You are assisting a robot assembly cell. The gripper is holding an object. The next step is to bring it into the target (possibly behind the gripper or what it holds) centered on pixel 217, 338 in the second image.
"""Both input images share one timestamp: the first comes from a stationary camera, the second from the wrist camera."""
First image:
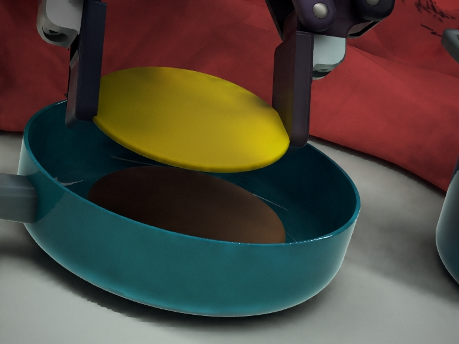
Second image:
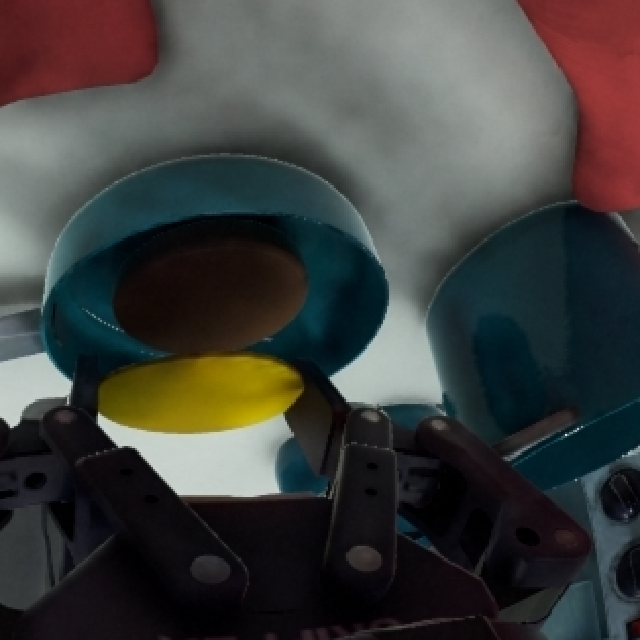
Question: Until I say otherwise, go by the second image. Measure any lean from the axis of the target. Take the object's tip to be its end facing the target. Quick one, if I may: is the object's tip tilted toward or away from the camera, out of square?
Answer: Toward

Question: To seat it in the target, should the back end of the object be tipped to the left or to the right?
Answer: right

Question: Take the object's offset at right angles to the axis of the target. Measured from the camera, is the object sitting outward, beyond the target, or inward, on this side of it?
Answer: Outward

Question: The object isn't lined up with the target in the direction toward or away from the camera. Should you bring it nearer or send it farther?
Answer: Nearer

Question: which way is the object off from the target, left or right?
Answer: left
